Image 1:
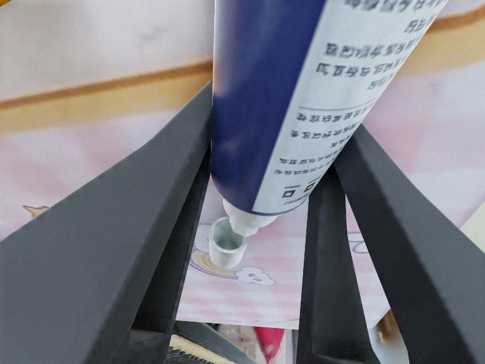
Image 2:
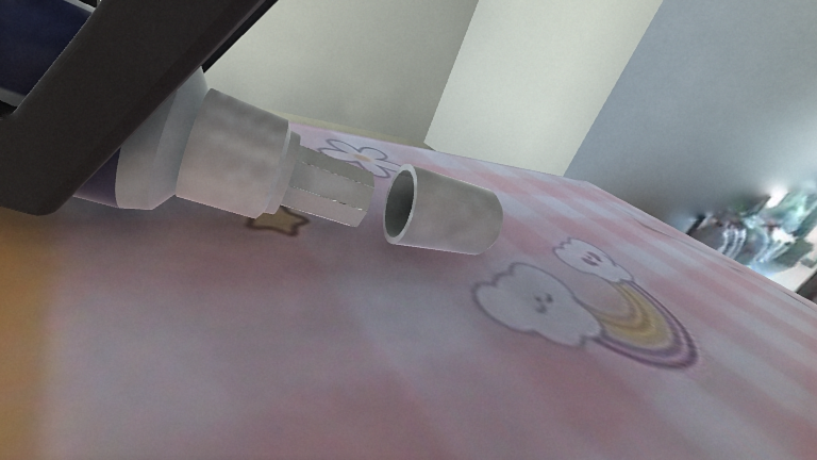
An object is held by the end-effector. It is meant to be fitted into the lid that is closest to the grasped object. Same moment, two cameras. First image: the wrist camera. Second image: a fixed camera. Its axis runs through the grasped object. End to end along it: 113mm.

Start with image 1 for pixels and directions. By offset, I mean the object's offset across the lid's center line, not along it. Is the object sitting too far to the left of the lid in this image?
No
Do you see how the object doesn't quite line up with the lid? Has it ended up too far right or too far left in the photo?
It's ended up too far right.
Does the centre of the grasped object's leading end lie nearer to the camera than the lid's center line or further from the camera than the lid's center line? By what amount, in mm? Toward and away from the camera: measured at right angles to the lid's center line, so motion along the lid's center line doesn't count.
Further, 4.1 mm
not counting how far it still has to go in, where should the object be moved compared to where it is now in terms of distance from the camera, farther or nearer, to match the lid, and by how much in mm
nearer, 4.1 mm
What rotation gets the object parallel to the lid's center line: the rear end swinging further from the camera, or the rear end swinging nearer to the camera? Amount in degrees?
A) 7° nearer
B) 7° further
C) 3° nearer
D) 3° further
B
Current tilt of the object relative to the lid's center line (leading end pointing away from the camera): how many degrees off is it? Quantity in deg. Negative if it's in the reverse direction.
7
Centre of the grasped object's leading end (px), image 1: (245, 221)
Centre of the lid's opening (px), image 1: (229, 233)
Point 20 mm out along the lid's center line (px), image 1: (233, 210)
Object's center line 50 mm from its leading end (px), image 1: (267, 154)
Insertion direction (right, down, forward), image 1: [-0.12, 0.60, 0.79]
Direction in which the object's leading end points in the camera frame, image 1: [-0.12, 0.51, 0.85]
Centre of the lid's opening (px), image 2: (398, 203)
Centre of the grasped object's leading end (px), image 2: (361, 200)
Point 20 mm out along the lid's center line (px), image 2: (308, 183)
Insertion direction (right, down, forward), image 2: [0.90, 0.18, 0.40]
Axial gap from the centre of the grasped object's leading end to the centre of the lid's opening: 6.5 mm
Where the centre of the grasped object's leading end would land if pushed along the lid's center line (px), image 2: (387, 205)
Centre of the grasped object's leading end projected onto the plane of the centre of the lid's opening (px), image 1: (243, 228)
